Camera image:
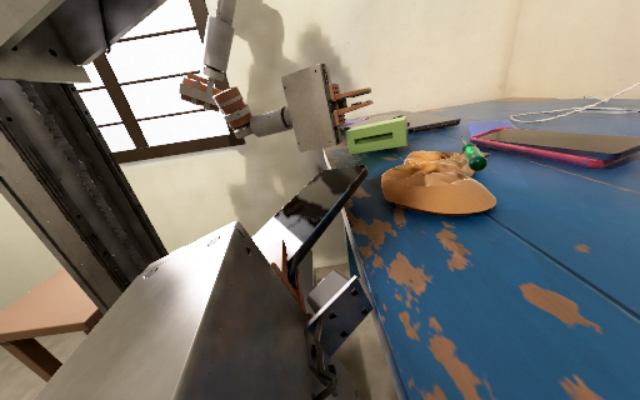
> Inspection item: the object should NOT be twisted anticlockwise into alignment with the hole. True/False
True
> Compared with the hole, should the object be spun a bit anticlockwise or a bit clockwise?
clockwise
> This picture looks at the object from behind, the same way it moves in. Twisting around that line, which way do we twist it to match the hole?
Clockwise.
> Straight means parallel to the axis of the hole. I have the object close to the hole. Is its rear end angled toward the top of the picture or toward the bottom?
Bottom
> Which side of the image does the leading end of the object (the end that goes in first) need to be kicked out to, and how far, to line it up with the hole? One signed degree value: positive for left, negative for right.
10°
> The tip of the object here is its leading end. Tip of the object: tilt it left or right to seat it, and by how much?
Left by 10°
